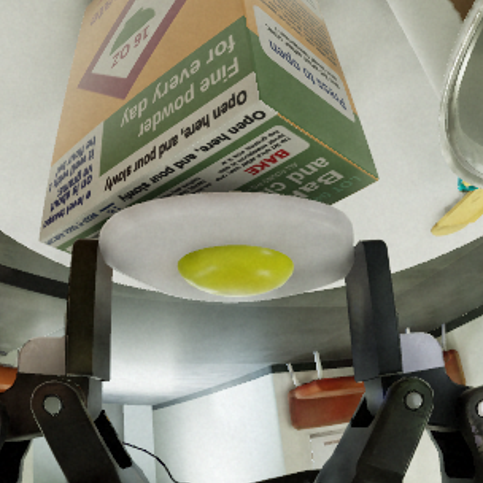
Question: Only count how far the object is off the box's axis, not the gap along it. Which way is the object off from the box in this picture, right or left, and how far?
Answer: Right, 10.3 mm
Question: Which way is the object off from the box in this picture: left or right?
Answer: right
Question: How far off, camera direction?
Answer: 4.7 mm too far from the camera.
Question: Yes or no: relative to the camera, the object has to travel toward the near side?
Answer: Yes
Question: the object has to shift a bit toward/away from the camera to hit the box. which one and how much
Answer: toward, 4.7 mm
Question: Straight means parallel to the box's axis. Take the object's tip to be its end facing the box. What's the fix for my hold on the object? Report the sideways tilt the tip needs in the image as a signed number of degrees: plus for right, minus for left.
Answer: -4°
